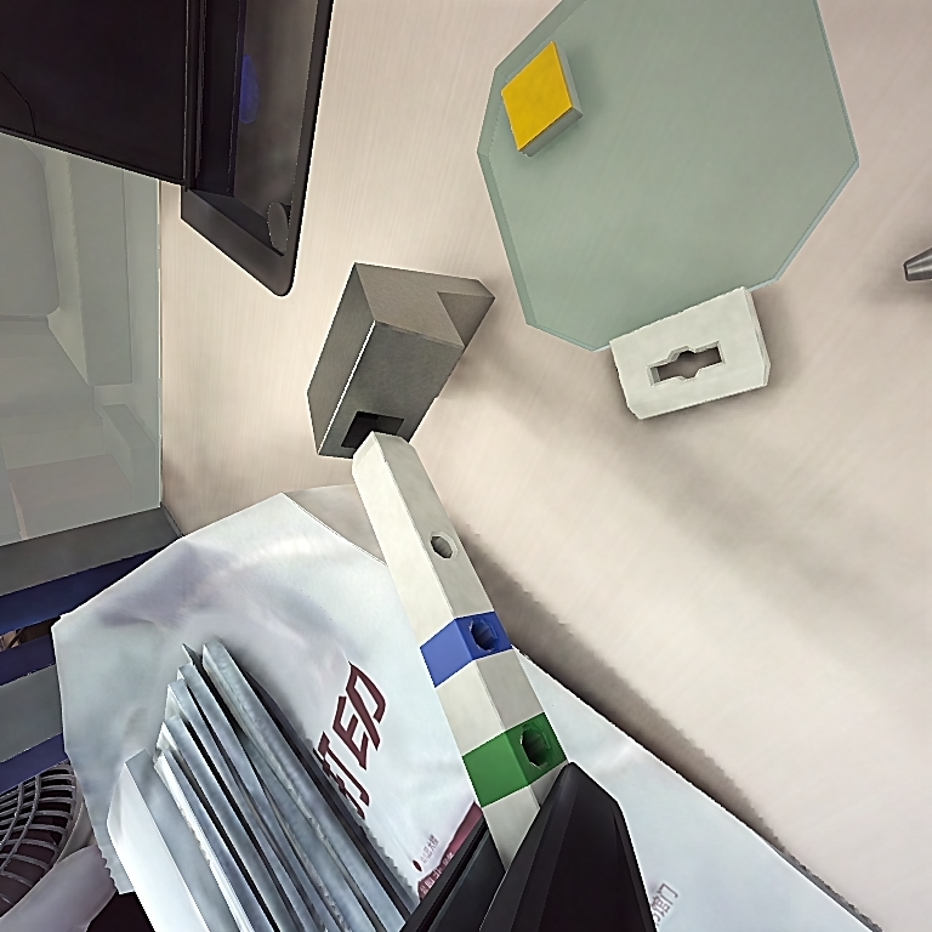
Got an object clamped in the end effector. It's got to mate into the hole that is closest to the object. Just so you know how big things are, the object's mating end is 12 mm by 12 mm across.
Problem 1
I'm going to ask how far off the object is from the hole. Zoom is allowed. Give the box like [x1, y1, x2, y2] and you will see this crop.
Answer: [260, 350, 470, 560]
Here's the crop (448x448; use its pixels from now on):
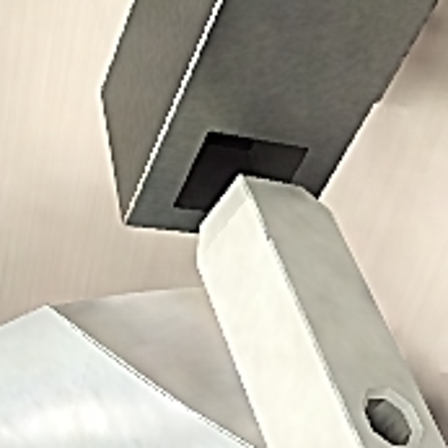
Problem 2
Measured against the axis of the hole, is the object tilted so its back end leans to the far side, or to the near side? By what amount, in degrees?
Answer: far side, 4 deg
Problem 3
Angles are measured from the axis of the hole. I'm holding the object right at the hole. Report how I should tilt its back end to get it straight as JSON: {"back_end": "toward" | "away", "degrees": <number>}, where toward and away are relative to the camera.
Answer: {"back_end": "toward", "degrees": 4}
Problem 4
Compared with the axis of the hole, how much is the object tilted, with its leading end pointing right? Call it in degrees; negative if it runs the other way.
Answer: -7
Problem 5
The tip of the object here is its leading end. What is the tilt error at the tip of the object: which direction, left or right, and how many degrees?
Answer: Left, 7°
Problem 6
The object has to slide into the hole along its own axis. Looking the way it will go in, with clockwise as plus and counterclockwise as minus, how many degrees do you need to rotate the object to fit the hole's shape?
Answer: -11°
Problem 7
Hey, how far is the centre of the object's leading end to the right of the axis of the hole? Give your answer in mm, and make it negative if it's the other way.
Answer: 0.3
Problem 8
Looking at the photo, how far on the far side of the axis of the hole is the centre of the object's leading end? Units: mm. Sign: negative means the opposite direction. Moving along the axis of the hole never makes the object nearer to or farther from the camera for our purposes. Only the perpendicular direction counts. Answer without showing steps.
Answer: 1.9
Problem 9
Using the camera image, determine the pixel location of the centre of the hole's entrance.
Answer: (240, 177)
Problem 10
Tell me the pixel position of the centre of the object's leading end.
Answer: (250, 205)
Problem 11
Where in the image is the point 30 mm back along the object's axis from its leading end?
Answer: (343, 417)
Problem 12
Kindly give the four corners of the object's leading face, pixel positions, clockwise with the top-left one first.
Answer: (237, 169), (306, 183), (262, 237), (194, 227)
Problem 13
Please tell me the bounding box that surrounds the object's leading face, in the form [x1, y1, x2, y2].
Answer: [194, 169, 306, 237]
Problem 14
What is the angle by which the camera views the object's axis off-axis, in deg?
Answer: 53 deg
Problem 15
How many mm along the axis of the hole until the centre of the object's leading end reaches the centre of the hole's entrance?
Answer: 3.0 mm
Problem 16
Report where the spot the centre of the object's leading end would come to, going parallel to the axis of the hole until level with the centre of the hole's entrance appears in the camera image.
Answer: (246, 187)
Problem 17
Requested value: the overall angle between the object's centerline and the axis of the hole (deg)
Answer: 8 deg
